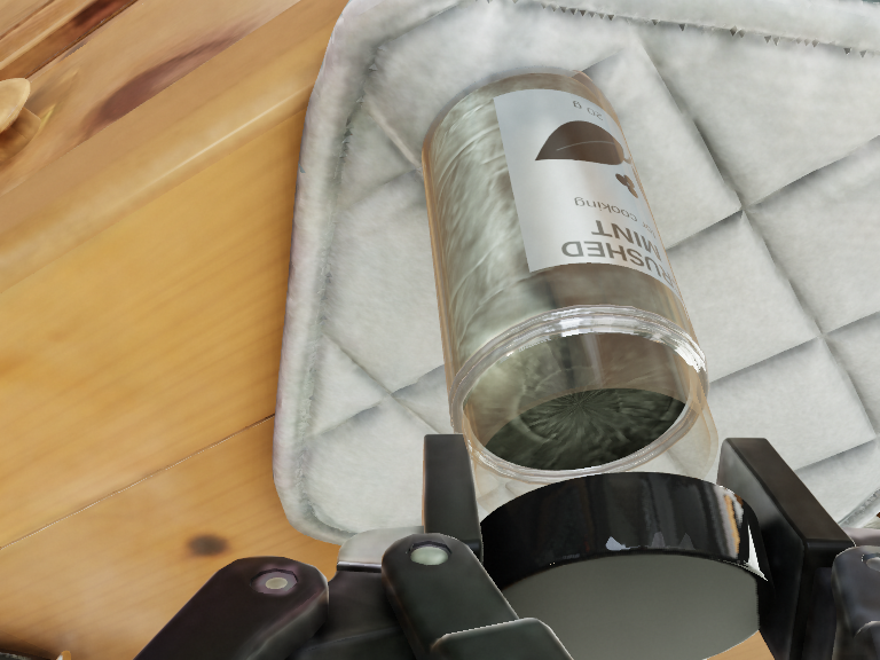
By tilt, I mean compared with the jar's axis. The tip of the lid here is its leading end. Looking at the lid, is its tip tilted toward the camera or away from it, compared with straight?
toward

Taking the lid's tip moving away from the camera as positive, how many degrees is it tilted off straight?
-3°

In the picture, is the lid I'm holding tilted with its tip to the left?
No

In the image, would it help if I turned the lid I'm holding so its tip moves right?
No

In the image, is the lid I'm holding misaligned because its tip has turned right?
Yes

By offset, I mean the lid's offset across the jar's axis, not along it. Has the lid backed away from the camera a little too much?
Yes

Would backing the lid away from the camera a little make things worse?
Yes

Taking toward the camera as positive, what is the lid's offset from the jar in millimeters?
-5.5 mm
